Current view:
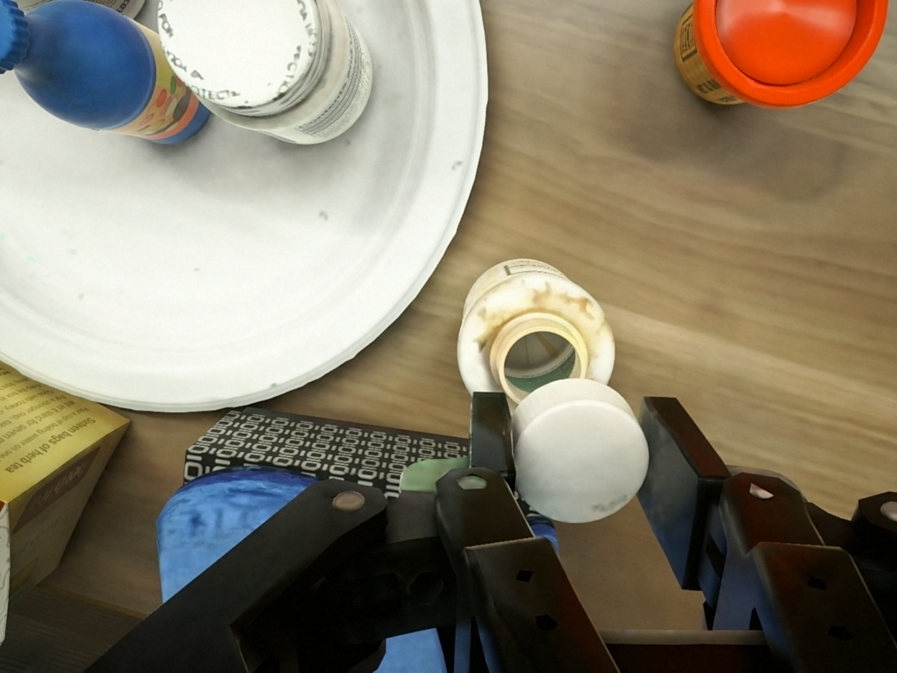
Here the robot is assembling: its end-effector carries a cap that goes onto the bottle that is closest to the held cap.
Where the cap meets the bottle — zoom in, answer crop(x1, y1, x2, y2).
crop(380, 230, 700, 550)
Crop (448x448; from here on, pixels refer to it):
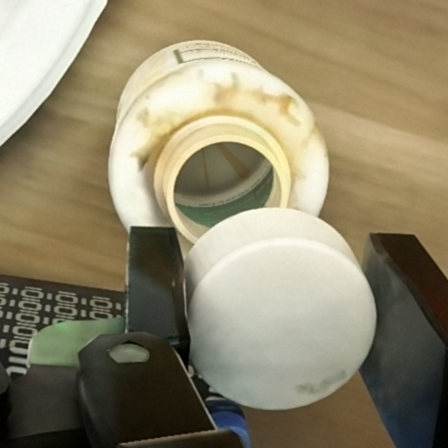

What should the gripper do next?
Tilt the cap's tail end 3 deg left and 9 deg up in the image, pivoting on its leading end. Move the cap 3.5 mm left and 7.6 mm up in the image. Then push it straight on.

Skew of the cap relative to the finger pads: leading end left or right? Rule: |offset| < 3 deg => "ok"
ok

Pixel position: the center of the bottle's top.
x=227, y=194

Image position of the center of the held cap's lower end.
x=267, y=292

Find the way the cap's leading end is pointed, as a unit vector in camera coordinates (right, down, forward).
[-0.02, -0.32, 0.95]

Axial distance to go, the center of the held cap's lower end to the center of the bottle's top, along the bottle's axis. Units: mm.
Can't tell exactly from nearly end-on: about 29 to 50 mm. A side view would settle it.

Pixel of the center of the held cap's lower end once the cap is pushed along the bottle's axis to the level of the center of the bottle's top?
x=246, y=237
